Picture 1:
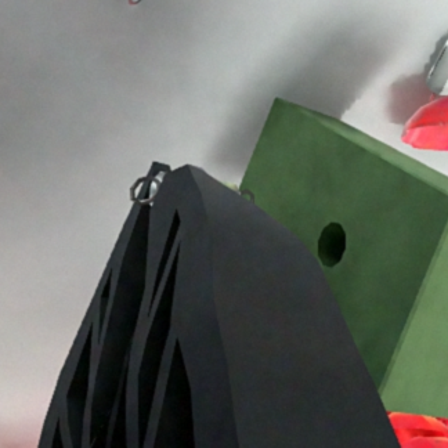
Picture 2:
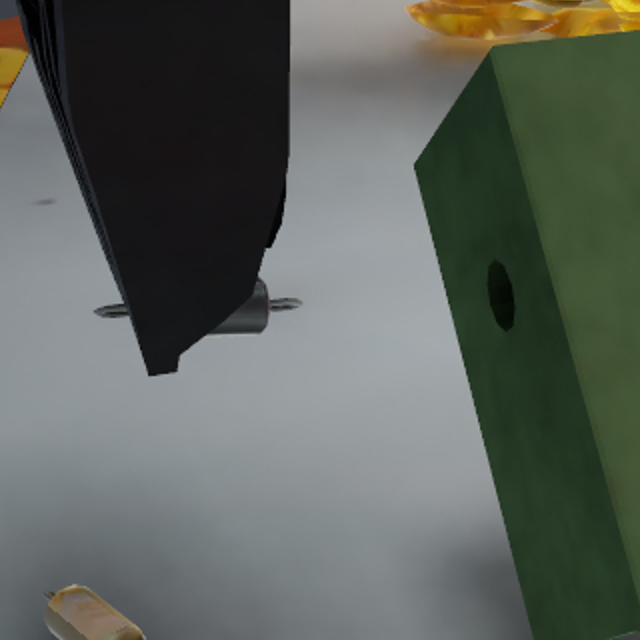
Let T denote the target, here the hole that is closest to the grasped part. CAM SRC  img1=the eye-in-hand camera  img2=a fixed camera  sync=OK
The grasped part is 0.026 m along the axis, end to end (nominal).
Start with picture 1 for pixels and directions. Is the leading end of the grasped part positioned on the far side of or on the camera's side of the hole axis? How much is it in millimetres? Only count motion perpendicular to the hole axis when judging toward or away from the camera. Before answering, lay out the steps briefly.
Picture 1: leading end at (254, 204), hole at (331, 244)
Picture 2: leading end at (304, 303), hole at (500, 295)
Let g be the gap along the axis, d the offset away from picture 1's camera, and s the offset downward in picture 1
s ≈ -3.7 mm
In picture 1 it looks 15.7 mm out along the axis: 0.79 g + 0.61 d + 0.01 s = 15.7
In picture 2 it looks 25.2 mm out along the axis: 0.94 g - 0.17 d - 0.3 s = 25.2
Solving: g = 24.5 mm, d = -6.0 mm
Final answer: camera's side, 6.0 mm
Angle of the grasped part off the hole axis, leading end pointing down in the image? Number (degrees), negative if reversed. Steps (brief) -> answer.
Leading end at (254, 204)
20 mm back along its center line: (162, 192)
If it were straight, that would be at (161, 179)
The difference has a component of 12.3 px down in the image
At about 5.76 px/mm, that's 12.3 / 5.76 = 2.1 mm
Its tail end leans asin(2.1 / 20) = 6° that way, so its leading end points up in the image
Final answer: -6
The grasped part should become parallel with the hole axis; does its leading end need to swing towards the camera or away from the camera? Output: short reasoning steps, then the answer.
Leading end at (254, 204)
20 mm back along its center line: (162, 192)
If it were straight, that would be at (161, 179)
The difference has a component of 3.8 px towards the camera
At about 2.19 px/mm, that's 3.8 / 2.19 = 1.7 mm
Its tail end leans asin(1.7 / 20) = 5° that way, so its leading end points away from the camera
Final answer: towards
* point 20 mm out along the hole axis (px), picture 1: (253, 224)
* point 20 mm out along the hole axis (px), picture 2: (355, 321)
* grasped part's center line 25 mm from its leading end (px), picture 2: (103, 311)
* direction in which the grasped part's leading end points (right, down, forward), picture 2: [0.89, -0.01, 0.45]
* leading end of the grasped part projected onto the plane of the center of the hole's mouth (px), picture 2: (480, 273)
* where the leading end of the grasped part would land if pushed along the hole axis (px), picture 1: (352, 231)
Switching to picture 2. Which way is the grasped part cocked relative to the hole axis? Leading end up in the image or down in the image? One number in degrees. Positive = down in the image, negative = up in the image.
7
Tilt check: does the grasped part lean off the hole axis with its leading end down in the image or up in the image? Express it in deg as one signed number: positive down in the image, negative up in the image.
7
